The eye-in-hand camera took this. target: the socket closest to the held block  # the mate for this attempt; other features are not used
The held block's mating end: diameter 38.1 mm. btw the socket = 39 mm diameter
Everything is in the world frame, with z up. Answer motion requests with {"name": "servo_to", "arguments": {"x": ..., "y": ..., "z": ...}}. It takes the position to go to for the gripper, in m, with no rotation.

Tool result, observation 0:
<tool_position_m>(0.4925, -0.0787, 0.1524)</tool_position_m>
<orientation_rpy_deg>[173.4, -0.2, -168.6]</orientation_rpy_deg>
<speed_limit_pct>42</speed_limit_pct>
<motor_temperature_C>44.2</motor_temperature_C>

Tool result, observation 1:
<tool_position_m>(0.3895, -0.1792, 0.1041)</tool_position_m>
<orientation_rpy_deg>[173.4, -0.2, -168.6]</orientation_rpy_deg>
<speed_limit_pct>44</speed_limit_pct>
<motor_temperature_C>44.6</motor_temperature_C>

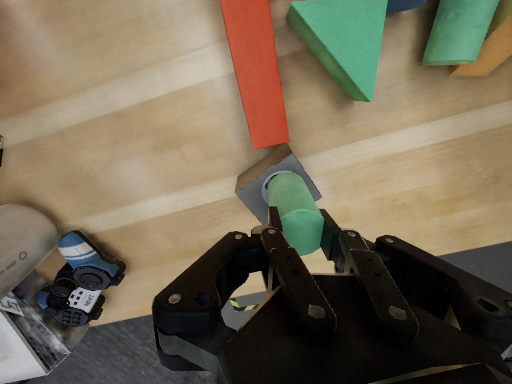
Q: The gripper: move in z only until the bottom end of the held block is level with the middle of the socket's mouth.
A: {"name": "servo_to", "arguments": {"x": 0.3895, "y": -0.1792, "z": 0.1006}}
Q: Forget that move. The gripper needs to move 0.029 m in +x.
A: {"name": "servo_to", "arguments": {"x": 0.4185, "y": -0.1792, "z": 0.1041}}
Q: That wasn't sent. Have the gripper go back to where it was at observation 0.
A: {"name": "servo_to", "arguments": {"x": 0.4925, "y": -0.0787, "z": 0.1524}}
